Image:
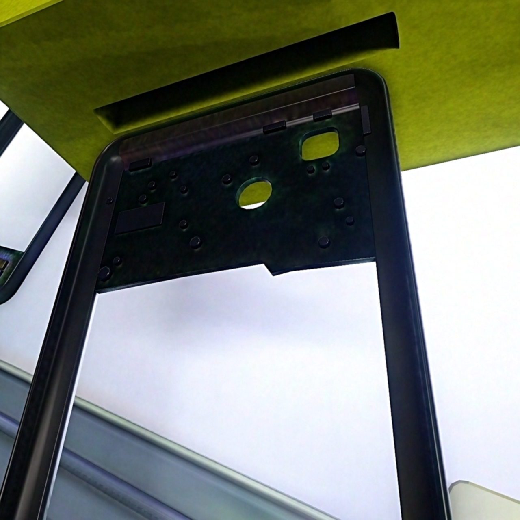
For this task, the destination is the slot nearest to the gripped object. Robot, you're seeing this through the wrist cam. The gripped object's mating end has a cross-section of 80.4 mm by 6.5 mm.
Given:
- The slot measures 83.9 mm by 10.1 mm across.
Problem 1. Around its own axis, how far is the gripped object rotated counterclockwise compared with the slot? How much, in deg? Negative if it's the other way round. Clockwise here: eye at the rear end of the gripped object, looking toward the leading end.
0
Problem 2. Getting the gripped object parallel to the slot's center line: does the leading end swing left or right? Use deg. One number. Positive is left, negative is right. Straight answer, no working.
1
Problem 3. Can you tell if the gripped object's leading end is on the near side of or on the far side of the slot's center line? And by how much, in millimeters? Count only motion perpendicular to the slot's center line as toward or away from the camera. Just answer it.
Far side, 5.0 mm
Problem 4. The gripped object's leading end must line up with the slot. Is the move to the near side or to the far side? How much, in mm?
Near side, 5.0 mm
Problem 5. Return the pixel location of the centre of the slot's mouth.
(233, 81)
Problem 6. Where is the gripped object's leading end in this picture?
(231, 111)
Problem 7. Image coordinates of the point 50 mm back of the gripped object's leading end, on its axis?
(214, 277)
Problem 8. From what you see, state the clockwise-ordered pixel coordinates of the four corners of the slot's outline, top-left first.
(91, 110), (395, 10), (400, 48), (113, 134)
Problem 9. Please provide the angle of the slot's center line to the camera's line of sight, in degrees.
39°
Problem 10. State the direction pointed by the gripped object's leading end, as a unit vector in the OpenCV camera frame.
[0.04, -0.86, 0.51]
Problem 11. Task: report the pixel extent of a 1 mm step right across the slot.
3.8
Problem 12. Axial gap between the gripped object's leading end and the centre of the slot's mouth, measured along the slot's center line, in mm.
5.9 mm
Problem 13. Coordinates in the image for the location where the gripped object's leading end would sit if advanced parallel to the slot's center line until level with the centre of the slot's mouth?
(232, 96)
